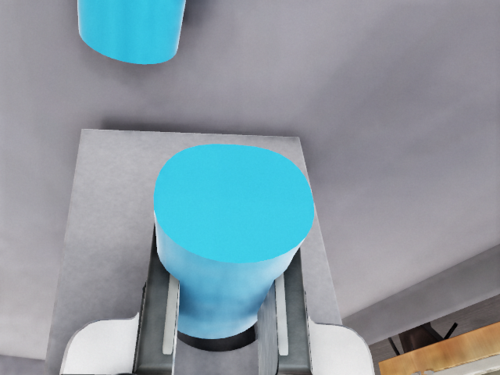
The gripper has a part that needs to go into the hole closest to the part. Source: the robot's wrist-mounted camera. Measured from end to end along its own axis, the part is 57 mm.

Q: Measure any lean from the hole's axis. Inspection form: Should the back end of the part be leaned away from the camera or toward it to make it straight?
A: The back end should be leaned 6° away from the camera.
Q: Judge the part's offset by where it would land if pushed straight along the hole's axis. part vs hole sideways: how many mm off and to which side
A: 3.0 mm, left
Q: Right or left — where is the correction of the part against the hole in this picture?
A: Right
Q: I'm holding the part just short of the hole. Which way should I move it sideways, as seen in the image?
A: Right.
